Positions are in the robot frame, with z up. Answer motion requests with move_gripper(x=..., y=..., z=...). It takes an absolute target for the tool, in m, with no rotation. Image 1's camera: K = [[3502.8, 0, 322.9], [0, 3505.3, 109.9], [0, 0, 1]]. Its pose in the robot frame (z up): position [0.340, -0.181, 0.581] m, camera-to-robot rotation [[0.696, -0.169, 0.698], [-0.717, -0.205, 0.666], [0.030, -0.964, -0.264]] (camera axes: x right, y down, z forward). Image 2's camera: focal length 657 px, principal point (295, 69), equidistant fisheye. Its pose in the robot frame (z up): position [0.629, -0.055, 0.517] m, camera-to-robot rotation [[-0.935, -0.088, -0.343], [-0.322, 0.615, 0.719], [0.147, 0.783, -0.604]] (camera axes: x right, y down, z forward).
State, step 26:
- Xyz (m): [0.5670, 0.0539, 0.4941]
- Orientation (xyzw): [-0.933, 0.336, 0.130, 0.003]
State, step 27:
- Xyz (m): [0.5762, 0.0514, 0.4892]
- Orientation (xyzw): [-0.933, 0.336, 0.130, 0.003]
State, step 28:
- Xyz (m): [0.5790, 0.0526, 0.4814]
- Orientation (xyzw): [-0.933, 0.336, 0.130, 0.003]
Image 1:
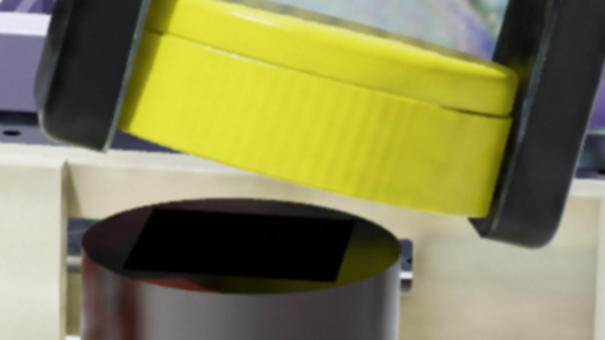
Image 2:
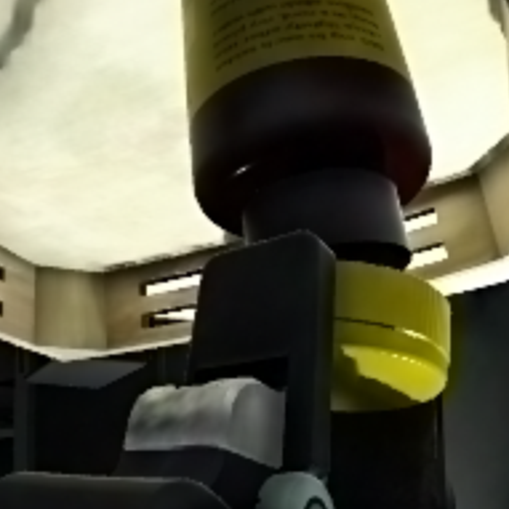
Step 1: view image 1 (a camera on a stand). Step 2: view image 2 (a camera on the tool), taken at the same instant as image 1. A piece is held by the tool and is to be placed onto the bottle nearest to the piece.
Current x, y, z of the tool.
[0.5790, 0.0526, 0.4814]
